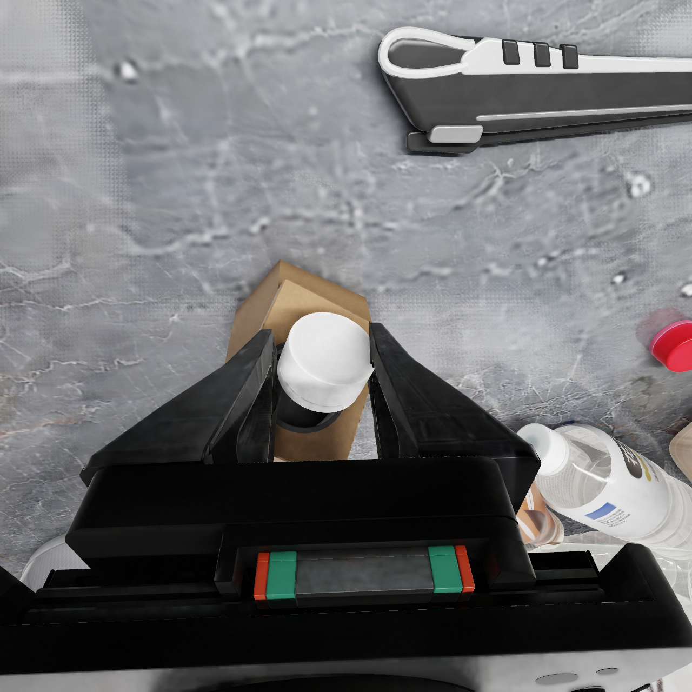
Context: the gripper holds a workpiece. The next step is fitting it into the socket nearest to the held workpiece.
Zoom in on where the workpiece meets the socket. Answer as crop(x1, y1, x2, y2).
crop(230, 290, 390, 450)
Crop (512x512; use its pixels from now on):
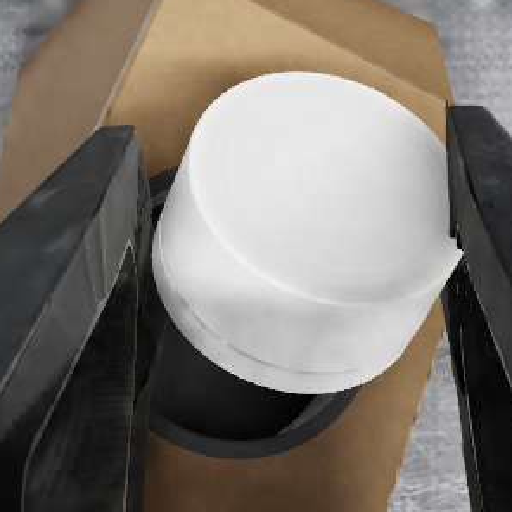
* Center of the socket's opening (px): (237,304)
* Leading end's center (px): (288,272)
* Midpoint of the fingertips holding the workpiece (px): (310,160)
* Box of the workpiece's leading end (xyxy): [151, 162, 418, 393]
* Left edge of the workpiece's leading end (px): (151,261)
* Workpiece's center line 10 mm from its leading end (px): (314,220)
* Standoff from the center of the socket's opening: 19.4 mm
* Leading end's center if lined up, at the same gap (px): (287,268)
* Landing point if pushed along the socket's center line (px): (238,307)
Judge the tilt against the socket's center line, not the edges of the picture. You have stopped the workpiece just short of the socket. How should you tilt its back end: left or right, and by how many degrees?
Right, 2°
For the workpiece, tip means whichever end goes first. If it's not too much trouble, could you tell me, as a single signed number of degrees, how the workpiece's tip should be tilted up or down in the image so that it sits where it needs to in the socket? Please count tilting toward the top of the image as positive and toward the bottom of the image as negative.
+20°
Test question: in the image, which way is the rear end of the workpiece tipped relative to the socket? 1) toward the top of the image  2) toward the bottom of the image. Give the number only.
1
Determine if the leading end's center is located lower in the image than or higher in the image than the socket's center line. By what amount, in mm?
0.4 mm lower
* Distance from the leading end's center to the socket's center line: 0.4 mm
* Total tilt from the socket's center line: 21°
